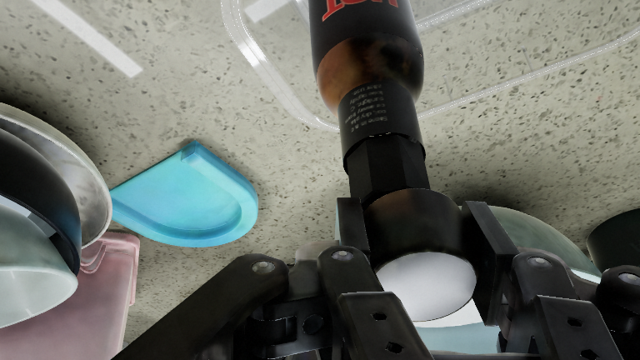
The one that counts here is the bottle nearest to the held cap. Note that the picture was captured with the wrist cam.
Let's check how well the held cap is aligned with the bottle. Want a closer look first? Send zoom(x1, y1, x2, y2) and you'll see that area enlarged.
zoom(310, 110, 560, 360)
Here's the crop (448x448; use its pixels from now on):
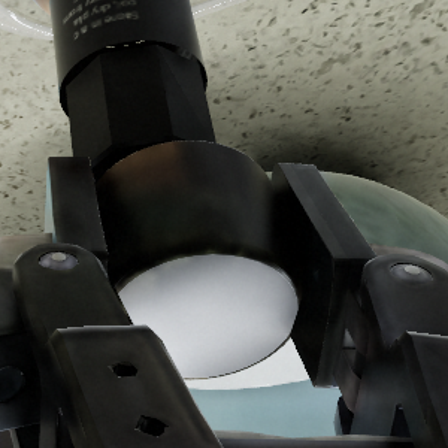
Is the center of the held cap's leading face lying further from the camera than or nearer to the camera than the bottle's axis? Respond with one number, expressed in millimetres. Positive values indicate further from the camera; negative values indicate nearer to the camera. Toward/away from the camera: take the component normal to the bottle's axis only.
-2.4
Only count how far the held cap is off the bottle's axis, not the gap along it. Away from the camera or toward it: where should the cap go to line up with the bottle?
Away from it
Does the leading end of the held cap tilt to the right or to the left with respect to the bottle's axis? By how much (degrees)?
Right, 0.2 degrees
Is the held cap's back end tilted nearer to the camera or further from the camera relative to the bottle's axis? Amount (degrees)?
Nearer, 12.8 degrees
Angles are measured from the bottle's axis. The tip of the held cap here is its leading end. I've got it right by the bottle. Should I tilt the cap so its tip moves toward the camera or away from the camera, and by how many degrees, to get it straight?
Tip toward the camera, 12.8°
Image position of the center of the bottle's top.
(148, 181)
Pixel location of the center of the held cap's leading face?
(178, 210)
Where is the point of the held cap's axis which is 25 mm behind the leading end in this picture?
(199, 321)
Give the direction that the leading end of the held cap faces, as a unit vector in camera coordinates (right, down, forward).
[0.00, -0.64, 0.77]
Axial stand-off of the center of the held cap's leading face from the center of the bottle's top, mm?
8.9 mm
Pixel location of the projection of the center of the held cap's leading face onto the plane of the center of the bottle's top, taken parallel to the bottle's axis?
(171, 170)
